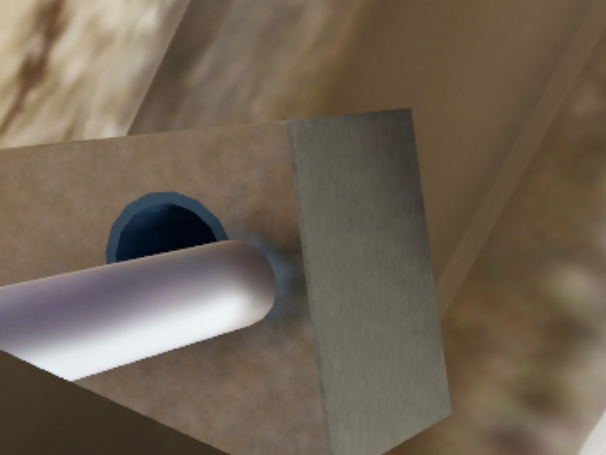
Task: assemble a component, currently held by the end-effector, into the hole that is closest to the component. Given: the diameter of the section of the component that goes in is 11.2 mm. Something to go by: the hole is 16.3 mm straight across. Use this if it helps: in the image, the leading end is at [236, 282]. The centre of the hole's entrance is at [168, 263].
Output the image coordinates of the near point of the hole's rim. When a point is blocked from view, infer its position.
[221, 249]
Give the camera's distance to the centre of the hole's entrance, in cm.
21.6 cm
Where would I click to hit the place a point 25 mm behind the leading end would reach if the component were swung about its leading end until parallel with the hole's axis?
[144, 308]
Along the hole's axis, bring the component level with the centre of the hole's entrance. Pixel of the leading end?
[241, 281]
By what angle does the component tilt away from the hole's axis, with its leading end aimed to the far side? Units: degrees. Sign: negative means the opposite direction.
0
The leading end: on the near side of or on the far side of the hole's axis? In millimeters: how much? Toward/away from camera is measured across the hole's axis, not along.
9.9 mm to the near side
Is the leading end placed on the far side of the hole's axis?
No
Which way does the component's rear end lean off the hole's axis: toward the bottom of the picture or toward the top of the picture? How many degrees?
0°
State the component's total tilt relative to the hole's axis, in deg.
1
